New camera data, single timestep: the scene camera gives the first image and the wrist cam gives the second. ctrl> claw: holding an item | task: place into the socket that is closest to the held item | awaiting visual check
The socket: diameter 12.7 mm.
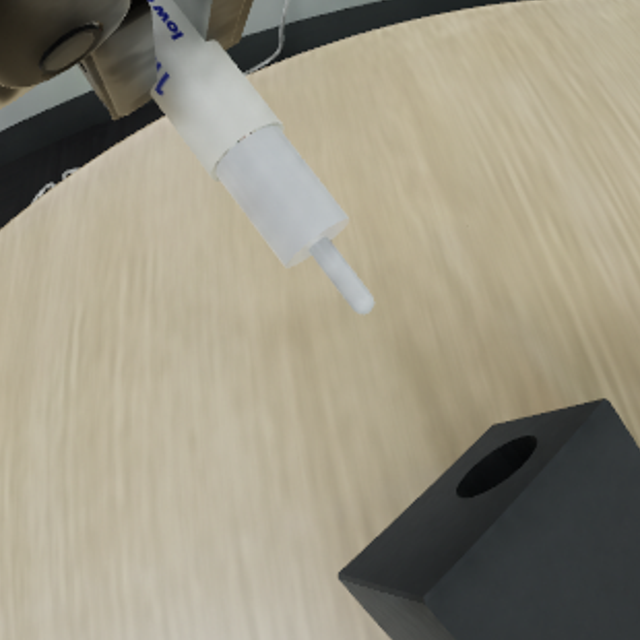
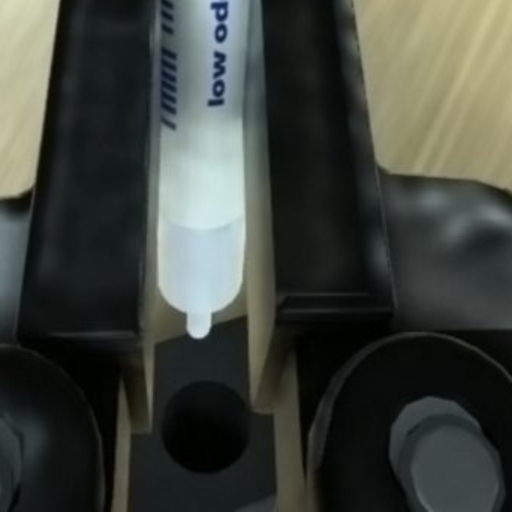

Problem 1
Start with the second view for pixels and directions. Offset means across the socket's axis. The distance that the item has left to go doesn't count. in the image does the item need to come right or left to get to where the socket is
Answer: right
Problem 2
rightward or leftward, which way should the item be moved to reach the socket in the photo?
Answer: rightward
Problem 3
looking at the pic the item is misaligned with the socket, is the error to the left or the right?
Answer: to the left
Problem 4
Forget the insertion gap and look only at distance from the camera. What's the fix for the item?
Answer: Move it away from the camera.
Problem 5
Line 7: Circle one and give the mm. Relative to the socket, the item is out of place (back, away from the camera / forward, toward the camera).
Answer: Forward, toward the camera, 2.6 mm
